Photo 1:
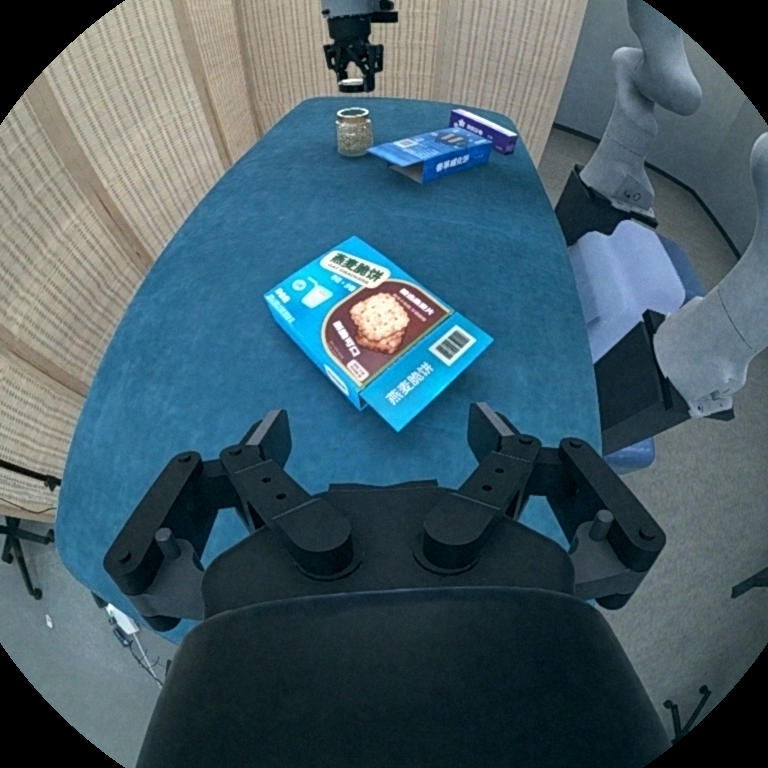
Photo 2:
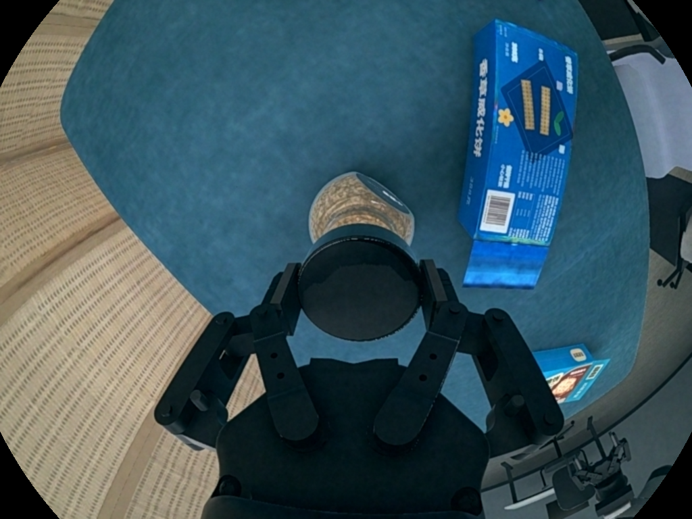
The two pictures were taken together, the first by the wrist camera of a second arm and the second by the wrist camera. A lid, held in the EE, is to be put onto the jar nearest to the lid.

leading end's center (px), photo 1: [355, 89]
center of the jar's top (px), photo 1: [352, 112]
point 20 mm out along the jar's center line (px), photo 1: [352, 103]
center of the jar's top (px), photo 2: [359, 249]
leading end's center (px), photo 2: [360, 277]
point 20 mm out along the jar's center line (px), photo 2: [359, 262]
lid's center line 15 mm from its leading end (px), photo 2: [360, 292]
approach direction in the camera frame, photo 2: [0.08, -0.46, 0.88]
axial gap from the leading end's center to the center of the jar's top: 52.1 mm
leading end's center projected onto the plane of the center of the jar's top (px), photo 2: [362, 241]
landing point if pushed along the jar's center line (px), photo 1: [356, 111]
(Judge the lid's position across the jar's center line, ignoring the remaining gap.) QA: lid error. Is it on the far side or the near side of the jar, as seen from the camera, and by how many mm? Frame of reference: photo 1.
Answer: Far side, 2.8 mm
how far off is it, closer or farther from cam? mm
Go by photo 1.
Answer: farther, 2.8 mm
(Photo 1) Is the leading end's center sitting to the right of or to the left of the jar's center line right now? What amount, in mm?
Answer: right, 6.8 mm
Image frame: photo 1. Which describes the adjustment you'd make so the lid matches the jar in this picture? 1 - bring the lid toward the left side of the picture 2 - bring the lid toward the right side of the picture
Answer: 1
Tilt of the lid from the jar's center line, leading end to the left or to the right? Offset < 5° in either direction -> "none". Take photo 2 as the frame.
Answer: none
